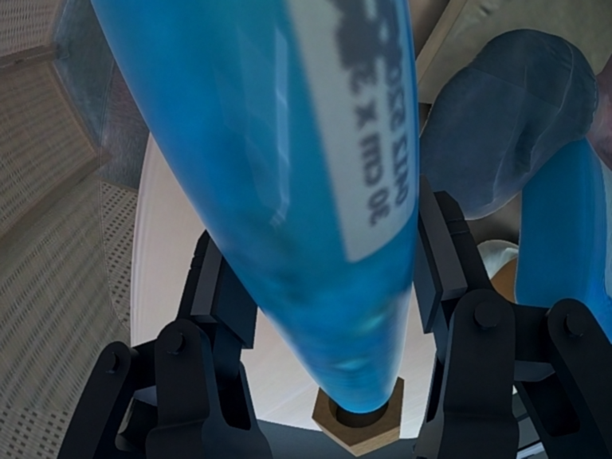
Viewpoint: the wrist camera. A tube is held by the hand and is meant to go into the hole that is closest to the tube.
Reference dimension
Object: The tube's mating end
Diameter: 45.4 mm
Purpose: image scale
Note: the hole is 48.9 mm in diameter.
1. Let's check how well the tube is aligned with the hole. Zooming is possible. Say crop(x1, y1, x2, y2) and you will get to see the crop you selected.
crop(180, 129, 510, 459)
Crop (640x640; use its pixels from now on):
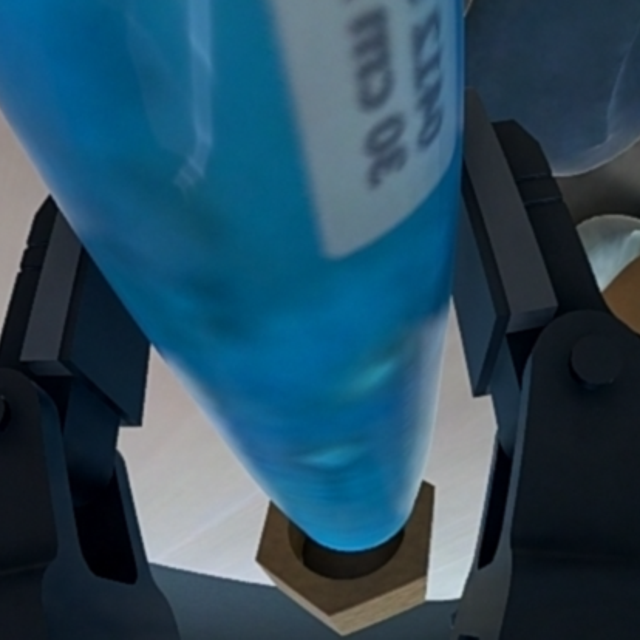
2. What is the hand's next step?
Tilt the tube's back end 10° away from the viewer, pivoting on its leading end. Move the tube 5.9 mm to the left and 5.7 mm away from the viewer. Then slide it straight in.
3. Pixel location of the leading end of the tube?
[352, 491]
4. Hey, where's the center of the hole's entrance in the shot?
[346, 525]
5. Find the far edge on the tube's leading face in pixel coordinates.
[336, 437]
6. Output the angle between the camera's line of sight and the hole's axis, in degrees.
21°
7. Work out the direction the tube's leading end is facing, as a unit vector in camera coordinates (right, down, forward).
[0.22, 0.67, 0.71]
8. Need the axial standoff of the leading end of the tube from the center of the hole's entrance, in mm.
45.2 mm
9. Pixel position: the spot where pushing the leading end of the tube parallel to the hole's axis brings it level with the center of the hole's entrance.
[363, 533]
